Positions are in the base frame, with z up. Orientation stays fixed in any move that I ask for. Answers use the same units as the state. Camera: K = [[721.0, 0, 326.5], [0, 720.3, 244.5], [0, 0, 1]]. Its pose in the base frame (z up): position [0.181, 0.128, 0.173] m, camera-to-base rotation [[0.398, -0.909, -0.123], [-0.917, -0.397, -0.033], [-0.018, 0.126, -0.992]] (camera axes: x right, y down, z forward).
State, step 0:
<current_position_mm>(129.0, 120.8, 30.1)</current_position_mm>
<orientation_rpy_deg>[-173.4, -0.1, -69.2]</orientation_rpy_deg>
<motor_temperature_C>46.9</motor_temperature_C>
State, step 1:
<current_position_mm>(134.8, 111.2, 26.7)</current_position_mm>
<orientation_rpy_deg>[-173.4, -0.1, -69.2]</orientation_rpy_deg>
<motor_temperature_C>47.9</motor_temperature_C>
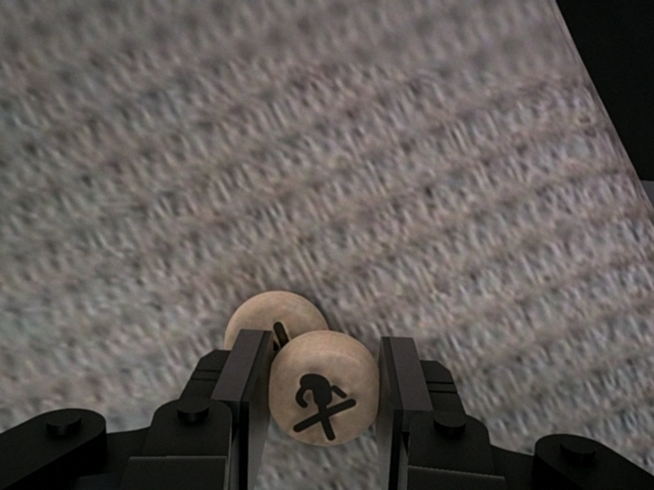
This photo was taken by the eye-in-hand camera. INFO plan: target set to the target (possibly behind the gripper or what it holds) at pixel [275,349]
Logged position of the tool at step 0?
(129.0, 120.8, 30.1)
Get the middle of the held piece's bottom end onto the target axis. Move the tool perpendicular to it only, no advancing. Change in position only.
(-0.7, 12.3, 0.0)
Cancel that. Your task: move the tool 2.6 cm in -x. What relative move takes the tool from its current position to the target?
(-26.0, 0.0, 0.0)
